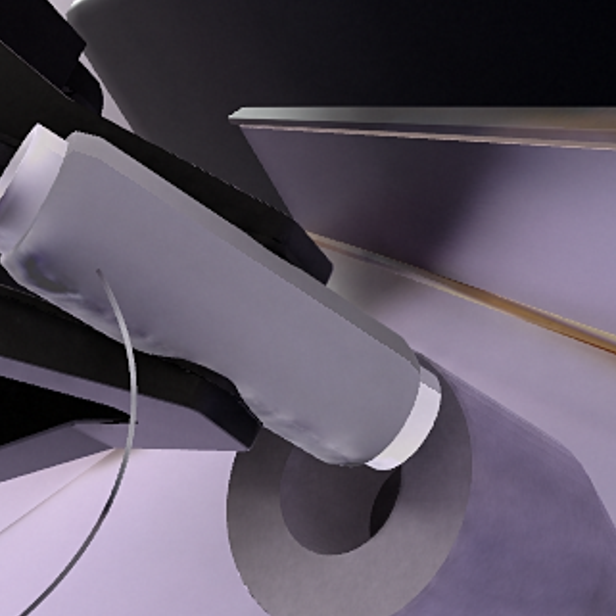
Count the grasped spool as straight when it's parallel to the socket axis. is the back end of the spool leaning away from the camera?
yes
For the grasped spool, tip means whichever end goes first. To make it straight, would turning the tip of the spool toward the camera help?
No
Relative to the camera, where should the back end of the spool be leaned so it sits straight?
Toward the camera
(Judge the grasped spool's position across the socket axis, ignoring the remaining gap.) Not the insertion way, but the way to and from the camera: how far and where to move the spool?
7.6 mm farther from the camera
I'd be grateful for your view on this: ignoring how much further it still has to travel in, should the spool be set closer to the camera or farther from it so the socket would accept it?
farther
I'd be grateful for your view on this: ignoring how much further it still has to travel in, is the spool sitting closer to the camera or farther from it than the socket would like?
closer
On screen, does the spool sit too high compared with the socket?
Yes
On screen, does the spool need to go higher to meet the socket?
No
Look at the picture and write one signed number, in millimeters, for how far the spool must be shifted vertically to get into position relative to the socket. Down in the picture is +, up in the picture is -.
+10.9 mm
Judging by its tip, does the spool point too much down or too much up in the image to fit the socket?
down
